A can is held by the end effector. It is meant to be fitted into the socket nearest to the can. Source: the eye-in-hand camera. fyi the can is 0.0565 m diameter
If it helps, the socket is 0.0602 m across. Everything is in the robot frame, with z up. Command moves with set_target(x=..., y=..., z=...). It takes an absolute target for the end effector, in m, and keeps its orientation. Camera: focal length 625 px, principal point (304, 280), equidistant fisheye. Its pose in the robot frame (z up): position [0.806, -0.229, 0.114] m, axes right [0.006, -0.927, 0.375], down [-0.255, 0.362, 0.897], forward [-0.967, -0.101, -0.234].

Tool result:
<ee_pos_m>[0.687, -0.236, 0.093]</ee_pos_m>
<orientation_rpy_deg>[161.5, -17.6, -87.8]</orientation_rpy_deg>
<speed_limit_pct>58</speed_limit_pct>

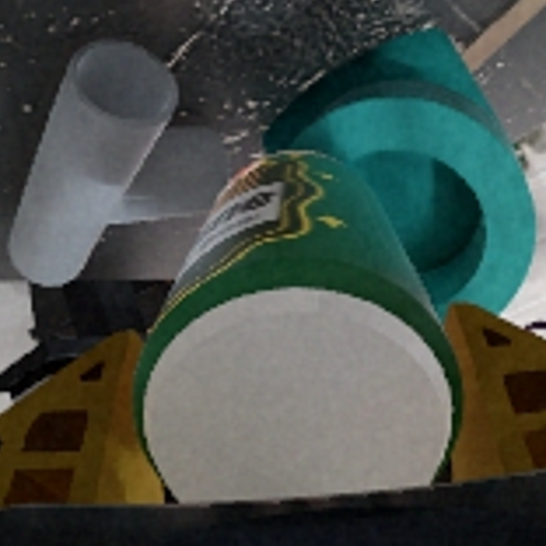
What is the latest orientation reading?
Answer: [161.5, -17.6, -87.8]
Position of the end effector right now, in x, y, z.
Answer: [0.687, -0.236, 0.093]
